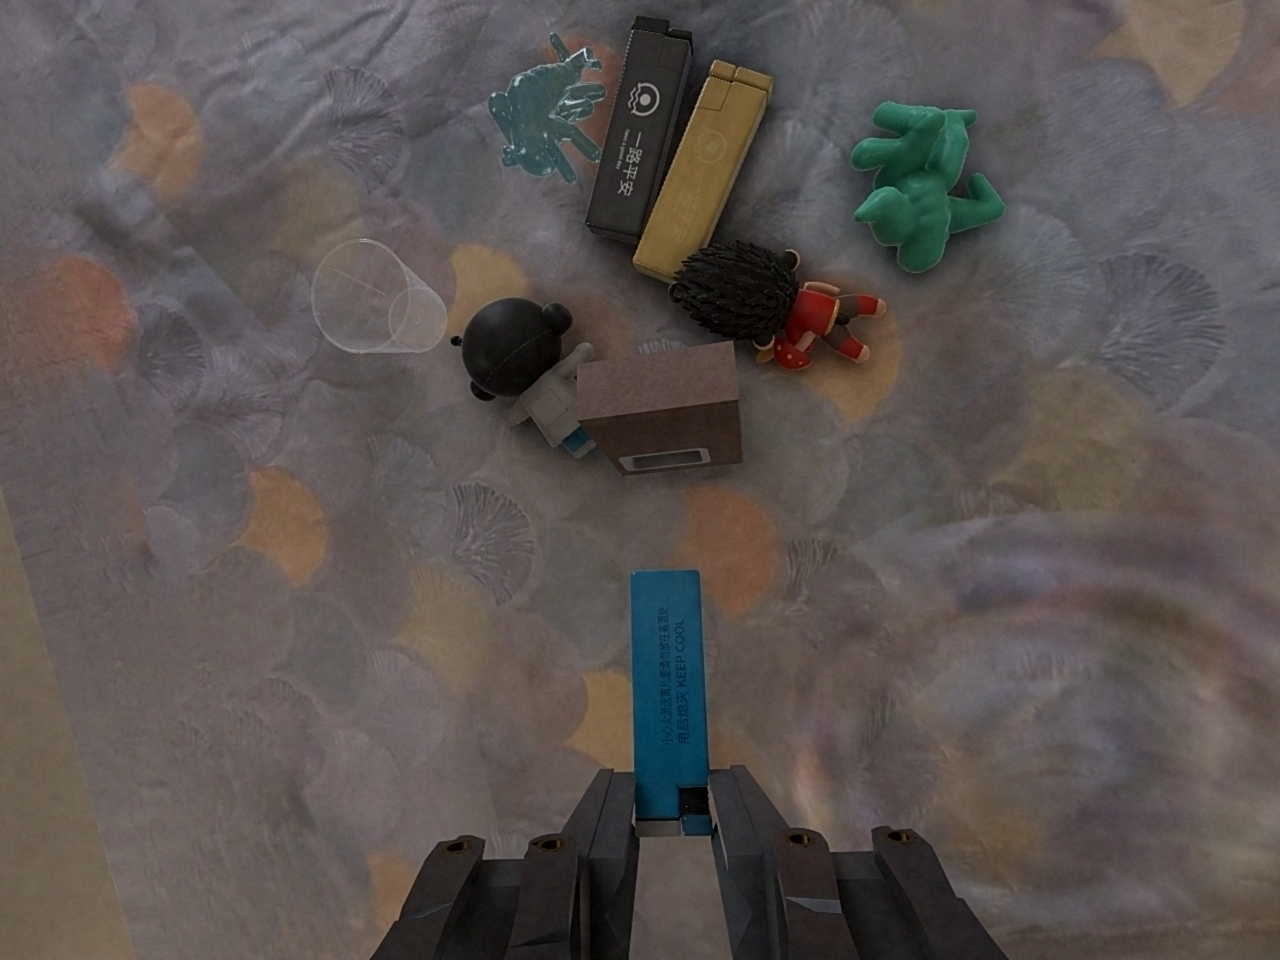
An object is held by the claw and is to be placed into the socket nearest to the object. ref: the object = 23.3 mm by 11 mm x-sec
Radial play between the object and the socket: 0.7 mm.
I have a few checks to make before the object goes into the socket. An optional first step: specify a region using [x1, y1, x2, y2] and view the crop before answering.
[420, 370, 1010, 960]
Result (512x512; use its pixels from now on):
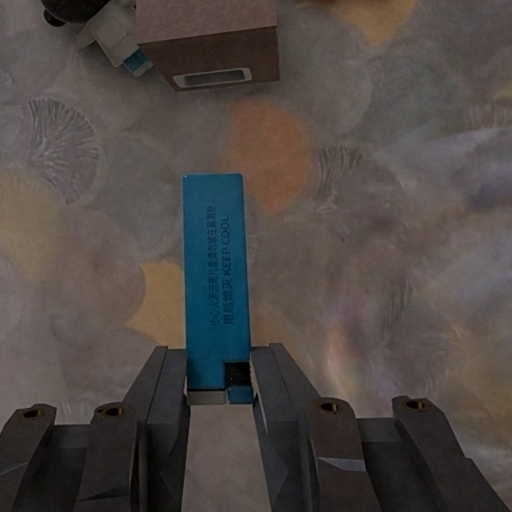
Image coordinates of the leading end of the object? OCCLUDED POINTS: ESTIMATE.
[212, 174]
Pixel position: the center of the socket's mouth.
[212, 78]
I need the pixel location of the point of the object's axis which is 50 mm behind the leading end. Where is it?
[217, 311]
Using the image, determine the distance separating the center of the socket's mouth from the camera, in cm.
17.6 cm
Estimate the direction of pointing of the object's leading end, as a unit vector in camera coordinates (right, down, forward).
[-0.03, -0.98, 0.21]
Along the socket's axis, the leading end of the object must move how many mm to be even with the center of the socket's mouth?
36 mm
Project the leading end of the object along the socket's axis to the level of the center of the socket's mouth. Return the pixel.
[207, 88]
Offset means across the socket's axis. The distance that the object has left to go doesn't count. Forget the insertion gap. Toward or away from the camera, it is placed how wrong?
Too far away from the camera
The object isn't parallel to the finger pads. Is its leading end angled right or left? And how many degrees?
right, 1°
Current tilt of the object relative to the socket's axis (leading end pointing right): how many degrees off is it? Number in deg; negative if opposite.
1
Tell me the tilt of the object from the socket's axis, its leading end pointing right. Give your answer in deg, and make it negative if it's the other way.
1
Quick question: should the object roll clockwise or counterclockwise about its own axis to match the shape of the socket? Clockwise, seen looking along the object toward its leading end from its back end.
counterclockwise
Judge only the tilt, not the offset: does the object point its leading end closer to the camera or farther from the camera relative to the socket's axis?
closer
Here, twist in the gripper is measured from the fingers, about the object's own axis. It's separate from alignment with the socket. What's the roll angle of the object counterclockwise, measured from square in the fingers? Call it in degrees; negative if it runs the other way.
0
